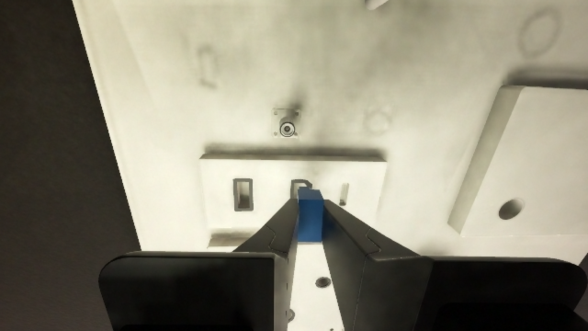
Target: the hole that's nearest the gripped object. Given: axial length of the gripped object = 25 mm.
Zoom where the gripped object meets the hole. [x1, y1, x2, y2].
[260, 130, 390, 260]
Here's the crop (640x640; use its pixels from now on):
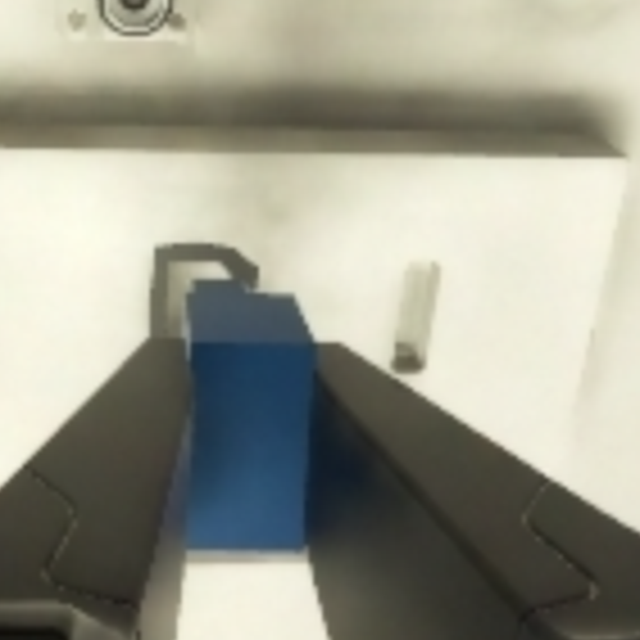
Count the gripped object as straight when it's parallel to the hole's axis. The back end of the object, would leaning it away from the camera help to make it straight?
Yes
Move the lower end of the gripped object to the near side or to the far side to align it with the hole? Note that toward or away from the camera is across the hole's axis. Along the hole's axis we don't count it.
far side
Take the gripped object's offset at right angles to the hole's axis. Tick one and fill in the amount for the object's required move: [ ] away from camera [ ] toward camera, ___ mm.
Away from camera, 5.7 mm
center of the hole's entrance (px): [201, 323]
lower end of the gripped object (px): [227, 351]
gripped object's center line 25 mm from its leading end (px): [248, 448]
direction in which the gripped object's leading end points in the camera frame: [-0.02, -0.21, 0.98]
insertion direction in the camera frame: [-0.09, -0.39, 0.92]
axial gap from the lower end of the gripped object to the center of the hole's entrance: 16.7 mm
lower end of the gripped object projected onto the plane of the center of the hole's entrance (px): [210, 282]
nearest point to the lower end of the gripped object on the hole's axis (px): [217, 395]
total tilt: 11.6 deg
